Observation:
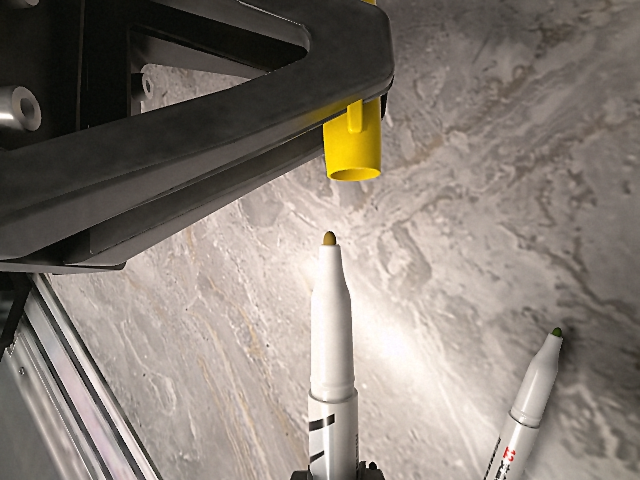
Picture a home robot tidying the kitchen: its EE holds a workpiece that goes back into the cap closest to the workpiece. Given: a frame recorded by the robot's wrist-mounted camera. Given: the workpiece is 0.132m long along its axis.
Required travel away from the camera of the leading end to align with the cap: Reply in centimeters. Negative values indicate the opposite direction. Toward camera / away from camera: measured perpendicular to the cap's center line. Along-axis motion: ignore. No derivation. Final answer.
0.31
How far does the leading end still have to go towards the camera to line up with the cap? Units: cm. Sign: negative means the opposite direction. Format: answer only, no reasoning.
-0.31
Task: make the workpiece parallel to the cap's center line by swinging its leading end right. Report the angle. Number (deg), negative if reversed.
-1
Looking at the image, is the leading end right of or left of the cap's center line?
left
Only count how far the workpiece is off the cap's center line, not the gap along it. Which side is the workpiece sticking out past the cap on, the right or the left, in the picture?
left
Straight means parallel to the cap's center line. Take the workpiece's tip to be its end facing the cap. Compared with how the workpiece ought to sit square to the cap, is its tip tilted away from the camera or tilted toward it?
Toward it
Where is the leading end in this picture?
(329, 230)
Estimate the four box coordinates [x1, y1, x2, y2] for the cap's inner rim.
[330, 168, 377, 180]
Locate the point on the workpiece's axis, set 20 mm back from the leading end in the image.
(331, 331)
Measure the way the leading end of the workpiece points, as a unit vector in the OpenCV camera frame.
[-0.02, -1.00, -0.10]
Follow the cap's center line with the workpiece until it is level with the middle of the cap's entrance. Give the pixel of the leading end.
(327, 172)
